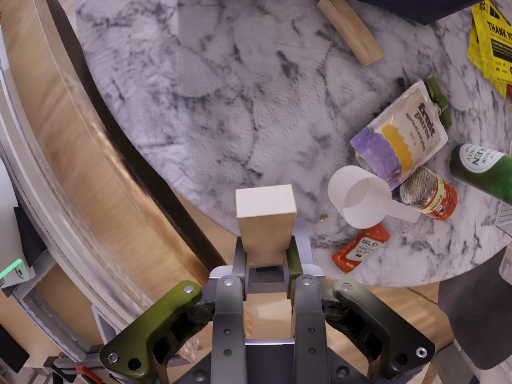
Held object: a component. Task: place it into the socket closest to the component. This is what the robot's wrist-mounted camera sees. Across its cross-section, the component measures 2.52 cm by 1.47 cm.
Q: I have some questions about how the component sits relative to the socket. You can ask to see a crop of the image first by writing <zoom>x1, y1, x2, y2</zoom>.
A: <zoom>180, 130, 360, 310</zoom>
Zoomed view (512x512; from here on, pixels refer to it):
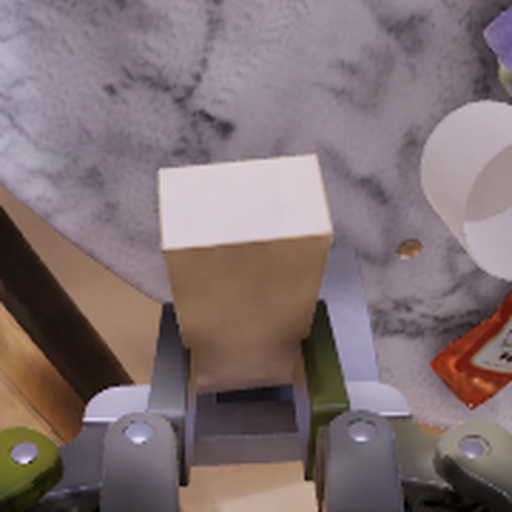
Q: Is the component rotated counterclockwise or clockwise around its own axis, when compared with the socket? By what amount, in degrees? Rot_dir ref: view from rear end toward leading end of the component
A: Counterclockwise, 4 degrees
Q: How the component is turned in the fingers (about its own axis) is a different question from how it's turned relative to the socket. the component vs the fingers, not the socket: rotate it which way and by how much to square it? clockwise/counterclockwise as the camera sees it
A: clockwise, 5°
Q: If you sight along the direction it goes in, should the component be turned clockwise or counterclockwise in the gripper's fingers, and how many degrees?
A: Clockwise, 5 degrees
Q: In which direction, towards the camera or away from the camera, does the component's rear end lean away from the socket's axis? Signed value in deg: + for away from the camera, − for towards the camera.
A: -12
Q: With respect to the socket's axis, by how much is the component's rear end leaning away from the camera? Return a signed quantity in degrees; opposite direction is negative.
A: -12
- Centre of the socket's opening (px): (264, 374)
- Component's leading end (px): (243, 361)
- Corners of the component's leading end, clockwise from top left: (190, 339), (289, 329), (297, 383), (194, 394)
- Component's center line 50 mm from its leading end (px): (243, 274)
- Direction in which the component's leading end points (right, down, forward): [0.04, 0.57, 0.82]
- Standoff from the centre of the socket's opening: 3.2 mm
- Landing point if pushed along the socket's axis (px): (243, 368)
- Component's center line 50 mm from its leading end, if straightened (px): (238, 227)
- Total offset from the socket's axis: 5.7 mm
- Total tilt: 12 degrees
